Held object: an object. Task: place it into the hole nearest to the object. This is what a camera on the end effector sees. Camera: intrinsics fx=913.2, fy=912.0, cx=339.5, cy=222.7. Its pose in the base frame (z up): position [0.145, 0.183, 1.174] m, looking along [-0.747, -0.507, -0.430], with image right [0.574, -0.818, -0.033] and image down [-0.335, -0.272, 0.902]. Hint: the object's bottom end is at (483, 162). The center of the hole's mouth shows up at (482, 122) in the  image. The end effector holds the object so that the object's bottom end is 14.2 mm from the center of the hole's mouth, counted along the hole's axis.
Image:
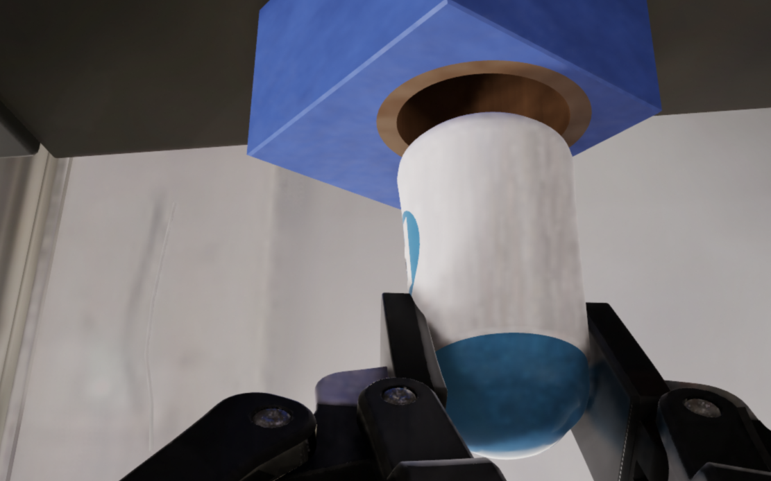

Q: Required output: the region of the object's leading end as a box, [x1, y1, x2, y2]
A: [401, 106, 567, 209]
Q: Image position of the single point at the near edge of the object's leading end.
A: (480, 107)
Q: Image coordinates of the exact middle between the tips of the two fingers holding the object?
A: (488, 345)
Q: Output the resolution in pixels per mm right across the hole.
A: 4.7
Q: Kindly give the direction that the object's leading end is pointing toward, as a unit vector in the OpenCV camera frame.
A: [0.01, -0.82, 0.57]
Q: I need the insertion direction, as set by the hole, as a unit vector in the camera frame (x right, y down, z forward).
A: [0.03, -0.90, 0.43]
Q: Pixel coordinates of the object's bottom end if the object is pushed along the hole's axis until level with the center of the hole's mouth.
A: (481, 102)
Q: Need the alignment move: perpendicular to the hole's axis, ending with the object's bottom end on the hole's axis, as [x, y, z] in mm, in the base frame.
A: [-5.7, -5.7, 0.0]
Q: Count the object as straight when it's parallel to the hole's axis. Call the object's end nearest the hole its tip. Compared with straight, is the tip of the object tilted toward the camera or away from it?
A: The tip is tilted 9.0° away from the camera.
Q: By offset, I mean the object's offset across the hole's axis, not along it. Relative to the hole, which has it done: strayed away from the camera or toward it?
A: toward
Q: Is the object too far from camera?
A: No
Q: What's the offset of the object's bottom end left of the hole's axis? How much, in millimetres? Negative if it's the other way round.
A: 0.1
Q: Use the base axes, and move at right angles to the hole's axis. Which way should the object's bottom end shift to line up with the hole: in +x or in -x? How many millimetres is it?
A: -x, 5.7 mm
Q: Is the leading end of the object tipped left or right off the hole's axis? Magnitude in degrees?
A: left, 2.5 degrees
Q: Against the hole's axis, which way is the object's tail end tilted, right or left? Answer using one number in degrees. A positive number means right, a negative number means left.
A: 2.5
